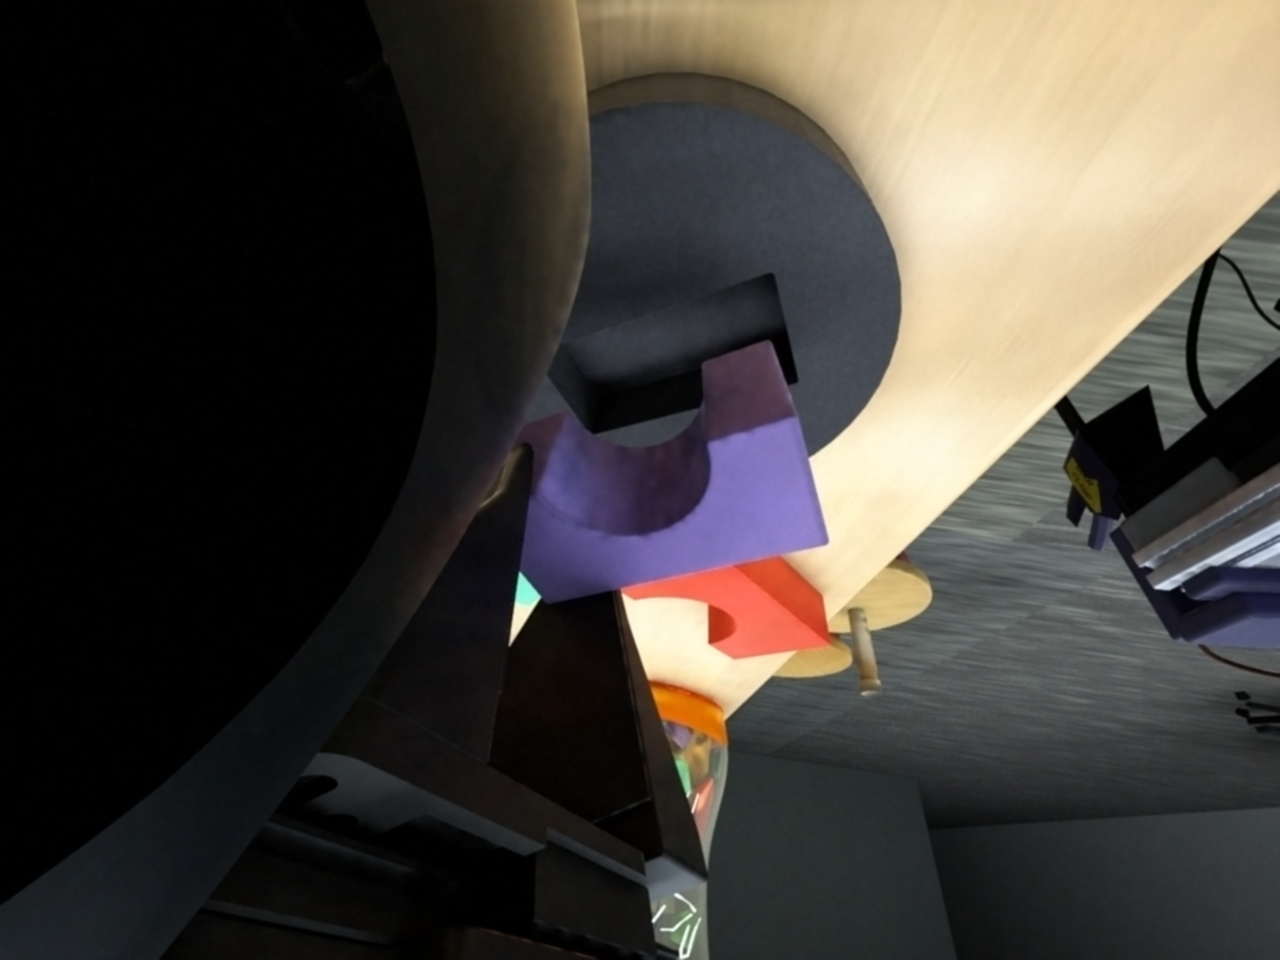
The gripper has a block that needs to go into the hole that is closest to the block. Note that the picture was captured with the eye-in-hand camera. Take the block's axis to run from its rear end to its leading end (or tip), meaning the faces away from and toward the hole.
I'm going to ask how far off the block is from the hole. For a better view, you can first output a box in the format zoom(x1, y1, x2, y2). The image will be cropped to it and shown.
zoom(390, 160, 840, 610)
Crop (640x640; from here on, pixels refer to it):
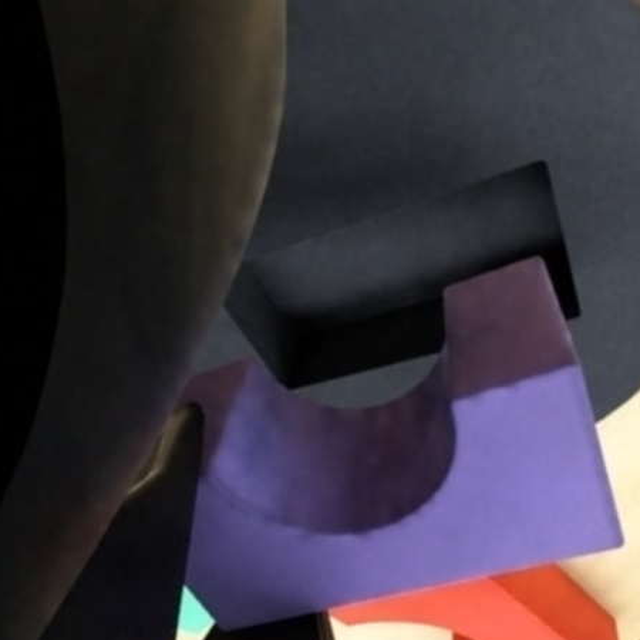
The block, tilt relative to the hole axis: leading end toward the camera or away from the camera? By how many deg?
Away, 13°
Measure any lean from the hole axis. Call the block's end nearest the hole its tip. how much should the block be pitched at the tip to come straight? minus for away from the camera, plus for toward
+13°
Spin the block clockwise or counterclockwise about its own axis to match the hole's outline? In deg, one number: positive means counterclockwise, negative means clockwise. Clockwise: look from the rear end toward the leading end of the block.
0
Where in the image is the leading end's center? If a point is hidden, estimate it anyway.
[378, 397]
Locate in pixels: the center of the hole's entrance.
[391, 296]
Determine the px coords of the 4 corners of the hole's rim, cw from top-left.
[201, 276], [545, 157], [581, 316], [284, 391]
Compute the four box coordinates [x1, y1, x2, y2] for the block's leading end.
[177, 252, 583, 502]
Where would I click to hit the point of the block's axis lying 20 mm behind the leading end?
[372, 458]
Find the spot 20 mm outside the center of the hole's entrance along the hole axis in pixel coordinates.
[385, 355]
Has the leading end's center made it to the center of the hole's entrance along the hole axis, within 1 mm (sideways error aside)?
No
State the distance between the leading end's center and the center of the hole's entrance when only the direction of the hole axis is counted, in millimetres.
32 mm
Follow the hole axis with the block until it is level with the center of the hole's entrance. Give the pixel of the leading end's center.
[388, 296]
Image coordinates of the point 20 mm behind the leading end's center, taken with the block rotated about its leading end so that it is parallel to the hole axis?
[370, 475]
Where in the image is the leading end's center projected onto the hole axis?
[381, 397]
